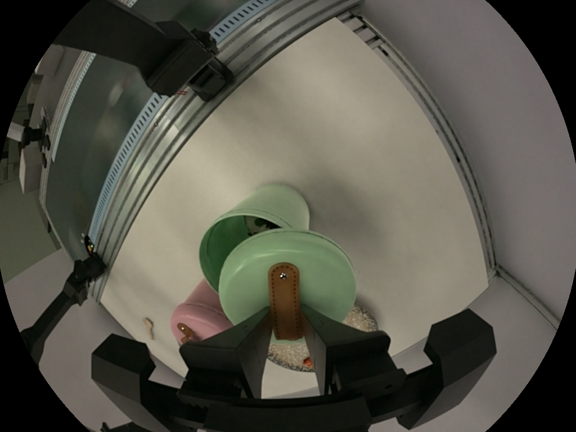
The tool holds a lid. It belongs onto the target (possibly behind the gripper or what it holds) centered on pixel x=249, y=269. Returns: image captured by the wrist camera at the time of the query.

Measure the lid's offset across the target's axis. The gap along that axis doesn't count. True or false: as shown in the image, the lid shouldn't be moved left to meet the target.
False
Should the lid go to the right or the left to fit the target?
It should go to the left.
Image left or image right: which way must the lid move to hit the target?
Image left
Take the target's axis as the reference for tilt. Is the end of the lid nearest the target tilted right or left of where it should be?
left
